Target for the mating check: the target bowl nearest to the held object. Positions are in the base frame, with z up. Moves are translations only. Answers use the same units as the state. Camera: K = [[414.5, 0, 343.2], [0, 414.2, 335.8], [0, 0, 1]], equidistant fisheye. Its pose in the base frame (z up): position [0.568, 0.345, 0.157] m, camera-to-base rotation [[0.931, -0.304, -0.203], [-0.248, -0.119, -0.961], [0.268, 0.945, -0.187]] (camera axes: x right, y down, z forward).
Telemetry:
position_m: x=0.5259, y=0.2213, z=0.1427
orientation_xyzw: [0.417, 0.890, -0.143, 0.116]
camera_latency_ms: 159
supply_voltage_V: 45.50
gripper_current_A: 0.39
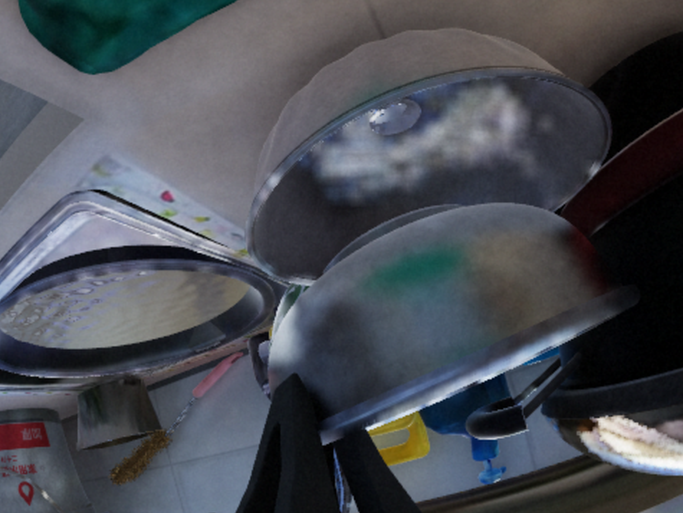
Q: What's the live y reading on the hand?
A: 0.2213
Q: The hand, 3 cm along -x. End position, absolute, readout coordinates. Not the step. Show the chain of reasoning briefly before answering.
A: Now at x=0.5259, y=0.2213, z=0.1427
Move by x=-0.0300, y=0.0000, z=0.0000
x: 0.5259 - 0.0300 = 0.4959
y: 0.2213 + 0.0000 = 0.2213
z: 0.1427 + 0.0000 = 0.1427
So: x=0.4959, y=0.2213, z=0.1427
